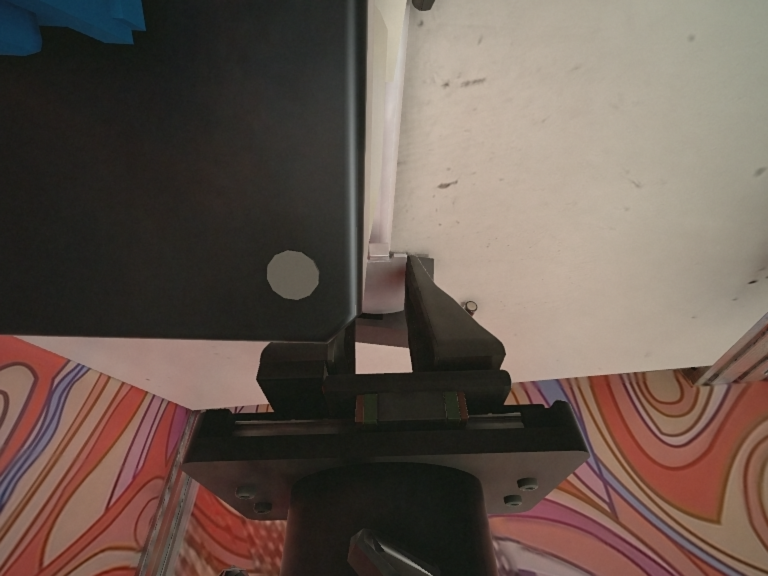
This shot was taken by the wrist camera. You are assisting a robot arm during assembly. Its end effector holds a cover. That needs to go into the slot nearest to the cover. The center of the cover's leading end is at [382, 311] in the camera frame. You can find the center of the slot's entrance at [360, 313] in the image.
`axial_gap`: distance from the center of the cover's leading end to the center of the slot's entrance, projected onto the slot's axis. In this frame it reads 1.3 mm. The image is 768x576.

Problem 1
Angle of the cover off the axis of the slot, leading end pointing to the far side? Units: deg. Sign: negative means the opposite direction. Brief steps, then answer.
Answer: Leading end at [382, 311]
50 mm back along its center line: [380, 268]
If it were straight, that would be at [388, 259]
The difference has a component of 9.6 px to the near side
At about 1.61 px/mm, that's 9.6 / 1.61 = 6.0 mm
Its rear end leans asin(6.0 / 50) = 7° that way, so its leading end points to the far side
Answer: 7

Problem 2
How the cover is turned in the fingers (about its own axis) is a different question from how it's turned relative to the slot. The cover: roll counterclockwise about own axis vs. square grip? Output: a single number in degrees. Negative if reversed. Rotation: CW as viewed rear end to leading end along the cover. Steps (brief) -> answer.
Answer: Across its leading end, its midline runs from [367, 312] to [397, 310]
Square in the fingers, that would run from [367, 312] to [397, 311]
So it's rolled about 1° counterclockwise
Answer: 1

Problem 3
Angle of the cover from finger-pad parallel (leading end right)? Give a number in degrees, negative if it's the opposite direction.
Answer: 0

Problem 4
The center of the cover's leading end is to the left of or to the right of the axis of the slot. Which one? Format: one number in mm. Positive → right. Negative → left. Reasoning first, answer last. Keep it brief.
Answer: Leading end at [382, 311], slot at [360, 313]
Gap along the axis ≈ 1.3 mm
Pushed straight in, it lands at [382, 312]
Its miss has a component of 22.2 px right
Scale that way ≈ 1.66 px/mm
Offset = 22.2 / 1.66 = 13.4 mm
Answer: 13.4

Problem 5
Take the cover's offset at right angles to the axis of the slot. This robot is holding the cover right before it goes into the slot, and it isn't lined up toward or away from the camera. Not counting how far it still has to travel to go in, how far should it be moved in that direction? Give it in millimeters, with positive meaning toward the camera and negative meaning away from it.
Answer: +1.7 mm

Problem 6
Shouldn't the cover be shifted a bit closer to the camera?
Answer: Yes

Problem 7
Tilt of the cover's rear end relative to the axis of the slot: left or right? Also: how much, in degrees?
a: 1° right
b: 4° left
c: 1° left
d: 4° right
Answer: b

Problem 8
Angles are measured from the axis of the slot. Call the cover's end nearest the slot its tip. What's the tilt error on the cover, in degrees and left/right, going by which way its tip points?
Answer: 4° right

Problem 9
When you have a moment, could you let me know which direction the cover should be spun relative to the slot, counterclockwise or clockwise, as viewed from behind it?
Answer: Clockwise

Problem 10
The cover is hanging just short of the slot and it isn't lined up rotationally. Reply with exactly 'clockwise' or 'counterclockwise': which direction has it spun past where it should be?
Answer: counterclockwise

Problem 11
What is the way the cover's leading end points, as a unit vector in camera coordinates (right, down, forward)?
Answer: [0.02, 0.47, 0.88]

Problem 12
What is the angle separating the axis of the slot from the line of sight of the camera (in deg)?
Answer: 31°
